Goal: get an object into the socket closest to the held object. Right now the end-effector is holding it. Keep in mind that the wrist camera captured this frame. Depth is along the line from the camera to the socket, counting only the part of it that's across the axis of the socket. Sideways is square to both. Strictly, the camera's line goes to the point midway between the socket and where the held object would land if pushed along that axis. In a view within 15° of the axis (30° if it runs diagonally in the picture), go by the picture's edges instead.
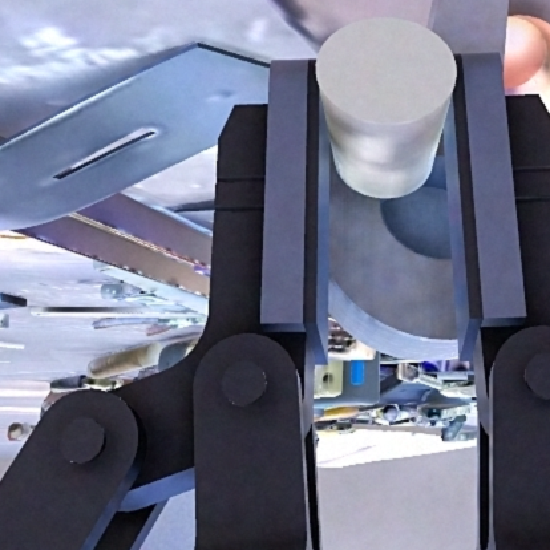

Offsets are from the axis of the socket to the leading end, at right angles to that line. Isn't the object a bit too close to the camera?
No

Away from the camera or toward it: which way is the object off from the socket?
away

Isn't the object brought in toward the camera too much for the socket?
No

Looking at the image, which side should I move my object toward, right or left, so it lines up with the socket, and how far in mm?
Right, 12.1 mm

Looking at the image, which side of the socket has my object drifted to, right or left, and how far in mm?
Left, 12.1 mm

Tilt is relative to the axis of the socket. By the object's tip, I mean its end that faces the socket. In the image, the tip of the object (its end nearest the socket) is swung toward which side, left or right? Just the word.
right

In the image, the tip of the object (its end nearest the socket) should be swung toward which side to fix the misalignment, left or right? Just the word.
left
